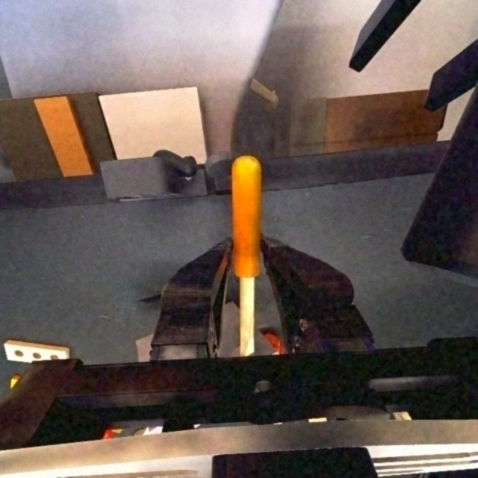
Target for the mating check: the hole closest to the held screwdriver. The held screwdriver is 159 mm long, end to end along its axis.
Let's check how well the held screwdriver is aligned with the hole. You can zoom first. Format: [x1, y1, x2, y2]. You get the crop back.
[200, 280, 300, 380]
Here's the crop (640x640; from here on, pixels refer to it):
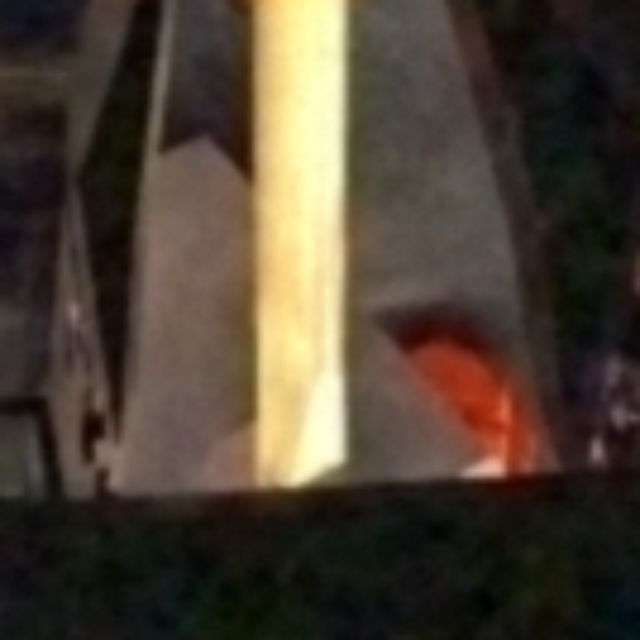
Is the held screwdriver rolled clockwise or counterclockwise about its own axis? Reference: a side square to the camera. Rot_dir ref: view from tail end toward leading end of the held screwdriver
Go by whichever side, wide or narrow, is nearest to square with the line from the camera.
Counterclockwise
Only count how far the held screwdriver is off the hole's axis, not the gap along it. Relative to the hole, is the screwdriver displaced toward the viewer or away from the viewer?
Toward the viewer
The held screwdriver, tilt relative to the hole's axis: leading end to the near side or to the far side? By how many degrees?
Near side, 7°
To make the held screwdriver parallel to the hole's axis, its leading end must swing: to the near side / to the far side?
Far side
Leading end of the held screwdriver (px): [301, 475]
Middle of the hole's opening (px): [262, 461]
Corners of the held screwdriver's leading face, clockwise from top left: [255, 486], [332, 447], [346, 465], [269, 504]
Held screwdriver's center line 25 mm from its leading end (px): [300, 317]
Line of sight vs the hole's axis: 39°
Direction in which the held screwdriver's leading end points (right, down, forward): [0.01, 0.97, 0.25]
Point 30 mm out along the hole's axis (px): [258, 292]
